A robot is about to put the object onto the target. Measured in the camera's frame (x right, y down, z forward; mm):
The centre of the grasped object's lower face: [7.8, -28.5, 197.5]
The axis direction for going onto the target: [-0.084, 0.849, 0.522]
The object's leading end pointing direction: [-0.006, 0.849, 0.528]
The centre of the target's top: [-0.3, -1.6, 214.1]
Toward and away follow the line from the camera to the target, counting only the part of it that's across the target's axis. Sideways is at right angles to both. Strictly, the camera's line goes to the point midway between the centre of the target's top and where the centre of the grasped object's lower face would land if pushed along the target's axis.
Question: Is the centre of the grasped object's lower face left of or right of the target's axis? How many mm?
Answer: Right, 5.4 mm

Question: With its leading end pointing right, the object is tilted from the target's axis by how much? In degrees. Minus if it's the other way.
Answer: 4

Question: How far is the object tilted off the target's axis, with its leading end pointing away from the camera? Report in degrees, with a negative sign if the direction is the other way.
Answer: 1
